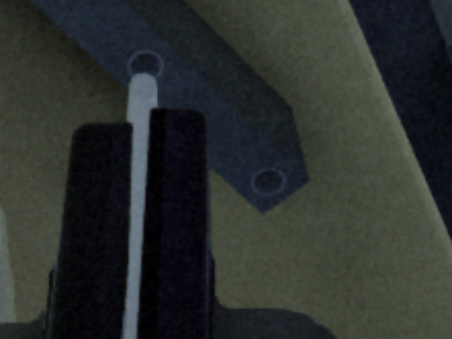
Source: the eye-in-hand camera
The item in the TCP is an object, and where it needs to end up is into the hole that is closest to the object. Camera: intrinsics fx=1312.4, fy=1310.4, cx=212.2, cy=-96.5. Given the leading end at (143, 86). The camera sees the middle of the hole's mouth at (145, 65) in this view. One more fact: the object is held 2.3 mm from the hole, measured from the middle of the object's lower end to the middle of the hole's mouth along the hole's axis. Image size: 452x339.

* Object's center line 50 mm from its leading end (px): (141, 137)
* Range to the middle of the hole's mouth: 28.8 cm
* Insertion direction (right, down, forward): [-0.09, -0.43, 0.90]
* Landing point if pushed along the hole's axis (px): (142, 80)
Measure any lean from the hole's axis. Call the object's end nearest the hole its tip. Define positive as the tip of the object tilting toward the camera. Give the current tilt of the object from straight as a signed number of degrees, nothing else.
-23
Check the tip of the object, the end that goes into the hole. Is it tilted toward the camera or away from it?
Away from it
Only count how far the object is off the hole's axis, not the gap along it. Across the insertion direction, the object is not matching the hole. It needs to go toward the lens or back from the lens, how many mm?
Toward the lens, 3.7 mm.
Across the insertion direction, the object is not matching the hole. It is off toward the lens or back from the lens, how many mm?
Back from the lens, 3.7 mm.
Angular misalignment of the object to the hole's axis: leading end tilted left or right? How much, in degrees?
Right, 1°
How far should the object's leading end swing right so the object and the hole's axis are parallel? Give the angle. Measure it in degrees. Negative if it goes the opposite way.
-1
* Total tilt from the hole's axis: 23°
